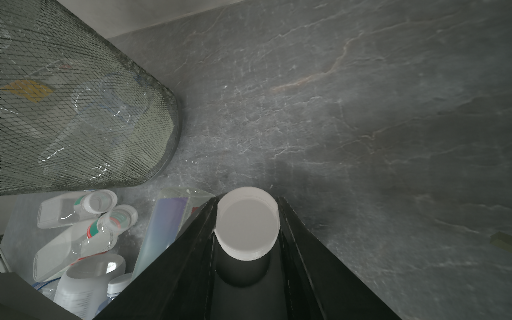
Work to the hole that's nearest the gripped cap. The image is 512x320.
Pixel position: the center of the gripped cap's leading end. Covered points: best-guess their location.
[247, 224]

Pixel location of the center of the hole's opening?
[243, 248]

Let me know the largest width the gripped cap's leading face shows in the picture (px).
63 px

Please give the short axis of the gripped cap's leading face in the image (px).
60 px

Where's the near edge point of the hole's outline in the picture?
[237, 287]

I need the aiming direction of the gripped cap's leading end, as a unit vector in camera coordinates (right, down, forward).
[-0.01, 0.69, 0.73]

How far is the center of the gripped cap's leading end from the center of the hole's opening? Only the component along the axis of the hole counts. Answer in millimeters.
Hard to tell from nearly end-on: probably 22 to 36 mm. A look from the side would settle it.

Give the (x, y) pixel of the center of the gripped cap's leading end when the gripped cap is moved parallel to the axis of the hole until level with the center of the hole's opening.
[245, 237]

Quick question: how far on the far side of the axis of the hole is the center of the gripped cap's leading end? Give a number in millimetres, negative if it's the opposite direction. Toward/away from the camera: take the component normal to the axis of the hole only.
8.0

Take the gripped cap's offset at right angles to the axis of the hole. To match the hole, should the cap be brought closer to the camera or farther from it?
Closer
